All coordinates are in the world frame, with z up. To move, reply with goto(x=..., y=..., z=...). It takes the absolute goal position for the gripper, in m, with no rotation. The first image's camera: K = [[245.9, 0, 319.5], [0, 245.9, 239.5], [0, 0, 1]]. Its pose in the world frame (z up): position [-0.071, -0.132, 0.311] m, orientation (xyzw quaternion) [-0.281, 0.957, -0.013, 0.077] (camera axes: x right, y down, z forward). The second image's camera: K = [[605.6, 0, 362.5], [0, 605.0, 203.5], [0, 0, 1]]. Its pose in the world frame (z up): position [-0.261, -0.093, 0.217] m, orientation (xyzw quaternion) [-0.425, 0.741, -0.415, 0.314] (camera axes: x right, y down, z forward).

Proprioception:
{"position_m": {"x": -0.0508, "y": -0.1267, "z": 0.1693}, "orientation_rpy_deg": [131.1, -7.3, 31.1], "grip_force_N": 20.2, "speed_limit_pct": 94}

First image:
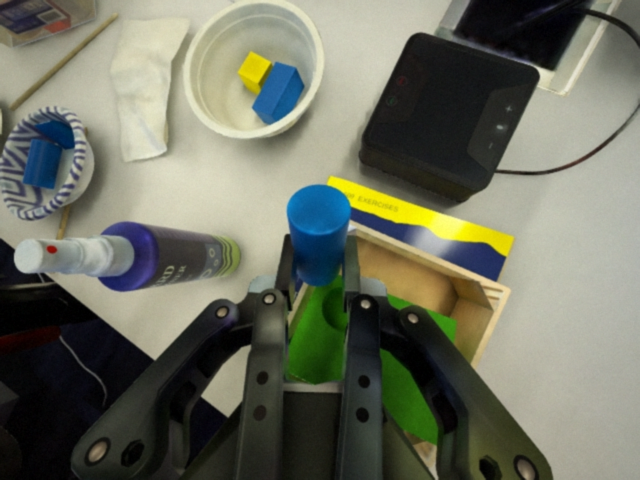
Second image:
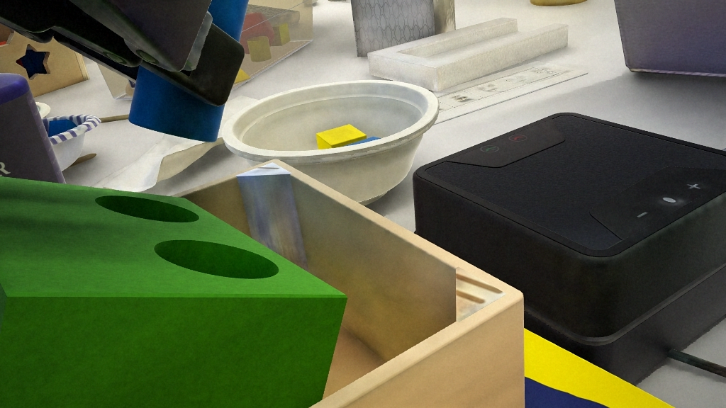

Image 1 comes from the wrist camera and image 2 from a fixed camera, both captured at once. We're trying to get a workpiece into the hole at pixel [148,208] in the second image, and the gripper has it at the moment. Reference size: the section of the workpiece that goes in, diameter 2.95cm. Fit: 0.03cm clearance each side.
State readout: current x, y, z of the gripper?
{"x": -0.0508, "y": -0.1267, "z": 0.1693}
